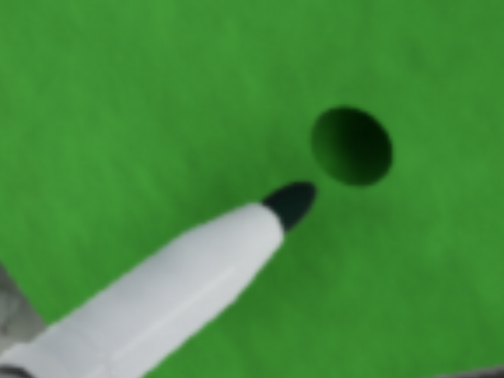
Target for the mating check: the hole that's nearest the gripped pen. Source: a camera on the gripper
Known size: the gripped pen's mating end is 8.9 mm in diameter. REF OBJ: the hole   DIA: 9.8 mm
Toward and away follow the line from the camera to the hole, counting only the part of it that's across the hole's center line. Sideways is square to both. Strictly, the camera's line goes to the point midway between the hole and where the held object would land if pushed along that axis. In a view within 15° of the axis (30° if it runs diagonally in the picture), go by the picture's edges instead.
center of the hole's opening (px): [351, 147]
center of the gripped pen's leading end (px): [313, 186]
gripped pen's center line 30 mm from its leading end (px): [125, 330]
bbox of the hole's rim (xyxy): [310, 106, 393, 186]
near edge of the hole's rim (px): [376, 118]
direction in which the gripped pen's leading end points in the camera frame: [0.68, -0.54, 0.50]
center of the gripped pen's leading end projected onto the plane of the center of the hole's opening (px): [329, 168]
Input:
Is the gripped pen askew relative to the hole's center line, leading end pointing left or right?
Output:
right
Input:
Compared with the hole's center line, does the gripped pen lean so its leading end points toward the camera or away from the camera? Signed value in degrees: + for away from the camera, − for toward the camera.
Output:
-9
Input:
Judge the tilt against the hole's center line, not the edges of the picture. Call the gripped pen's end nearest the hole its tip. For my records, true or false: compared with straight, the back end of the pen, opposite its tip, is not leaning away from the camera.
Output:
False
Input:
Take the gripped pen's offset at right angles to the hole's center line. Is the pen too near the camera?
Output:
No
